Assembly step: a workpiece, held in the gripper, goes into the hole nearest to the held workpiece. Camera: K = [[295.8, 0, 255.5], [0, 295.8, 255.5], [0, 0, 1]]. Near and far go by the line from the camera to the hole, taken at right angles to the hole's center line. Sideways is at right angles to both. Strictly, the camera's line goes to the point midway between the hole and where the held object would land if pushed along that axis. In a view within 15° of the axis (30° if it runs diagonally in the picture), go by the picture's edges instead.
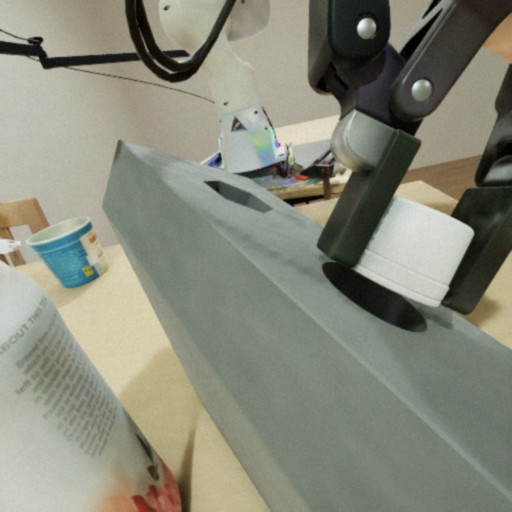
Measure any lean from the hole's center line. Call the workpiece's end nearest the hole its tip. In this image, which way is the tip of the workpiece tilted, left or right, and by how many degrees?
Right, 5 degrees
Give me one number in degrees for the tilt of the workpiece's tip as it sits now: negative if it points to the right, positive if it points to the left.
-5°
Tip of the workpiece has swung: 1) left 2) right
2
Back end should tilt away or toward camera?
toward
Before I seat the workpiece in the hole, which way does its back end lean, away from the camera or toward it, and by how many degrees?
Away from the camera, by 7 degrees.
